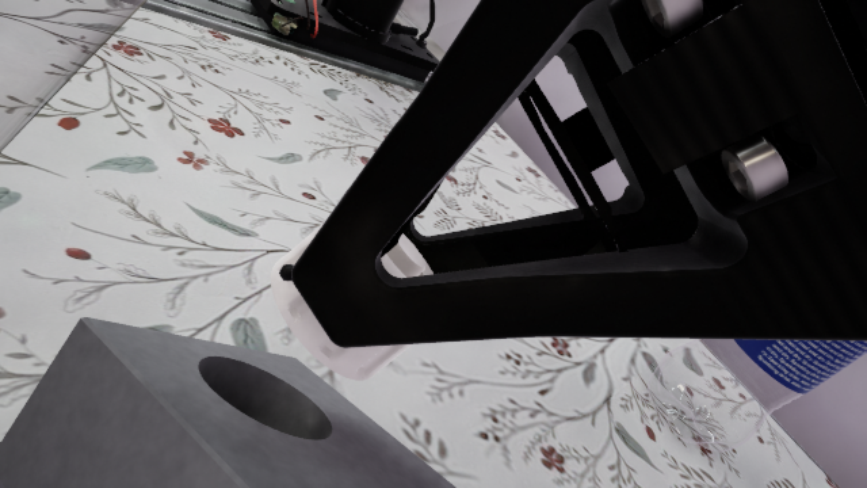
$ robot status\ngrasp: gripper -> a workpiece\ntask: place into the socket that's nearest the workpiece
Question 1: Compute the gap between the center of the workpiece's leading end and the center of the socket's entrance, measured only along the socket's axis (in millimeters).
19.5 mm

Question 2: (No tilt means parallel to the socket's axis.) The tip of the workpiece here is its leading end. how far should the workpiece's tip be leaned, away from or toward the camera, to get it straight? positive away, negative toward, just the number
-19°

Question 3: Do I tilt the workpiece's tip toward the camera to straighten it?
Yes.

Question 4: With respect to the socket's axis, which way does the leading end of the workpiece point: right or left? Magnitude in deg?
left, 18°

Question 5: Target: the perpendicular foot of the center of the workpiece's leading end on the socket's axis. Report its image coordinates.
(320, 309)

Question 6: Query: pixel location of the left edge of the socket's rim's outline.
(201, 359)

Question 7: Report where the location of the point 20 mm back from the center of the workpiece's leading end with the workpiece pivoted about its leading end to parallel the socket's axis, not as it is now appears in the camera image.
(382, 227)

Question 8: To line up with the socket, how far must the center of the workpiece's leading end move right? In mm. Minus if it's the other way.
-1.9

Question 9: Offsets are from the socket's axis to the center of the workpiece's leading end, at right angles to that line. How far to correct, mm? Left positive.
1.9 mm

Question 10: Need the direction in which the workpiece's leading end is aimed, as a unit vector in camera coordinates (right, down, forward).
[-0.76, 0.62, 0.21]

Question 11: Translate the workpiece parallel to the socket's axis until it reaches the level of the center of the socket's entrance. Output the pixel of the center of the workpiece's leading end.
(273, 406)

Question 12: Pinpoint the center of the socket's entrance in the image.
(268, 395)

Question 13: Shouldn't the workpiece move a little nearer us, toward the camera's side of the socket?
No

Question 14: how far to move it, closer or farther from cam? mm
farther, 4.0 mm

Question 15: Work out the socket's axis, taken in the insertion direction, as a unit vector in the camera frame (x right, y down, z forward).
[-0.51, 0.86, -0.06]

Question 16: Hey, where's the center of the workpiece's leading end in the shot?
(327, 317)

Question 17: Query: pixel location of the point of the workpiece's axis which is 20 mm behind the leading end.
(406, 252)

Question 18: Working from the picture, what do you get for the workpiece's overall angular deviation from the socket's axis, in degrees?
25°
